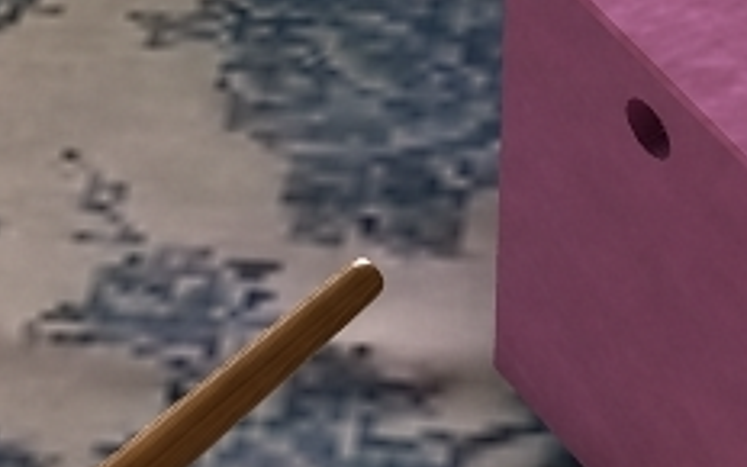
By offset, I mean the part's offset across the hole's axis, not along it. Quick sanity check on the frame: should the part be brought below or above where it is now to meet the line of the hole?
Below

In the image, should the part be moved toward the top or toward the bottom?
Bottom

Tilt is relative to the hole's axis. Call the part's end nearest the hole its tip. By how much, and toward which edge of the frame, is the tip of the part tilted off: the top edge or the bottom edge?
9.4° toward the top edge

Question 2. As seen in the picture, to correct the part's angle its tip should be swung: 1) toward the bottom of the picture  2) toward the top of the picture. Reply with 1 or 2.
1

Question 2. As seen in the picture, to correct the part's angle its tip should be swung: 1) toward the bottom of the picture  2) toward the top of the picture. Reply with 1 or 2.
1

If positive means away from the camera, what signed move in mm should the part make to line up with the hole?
+3 mm
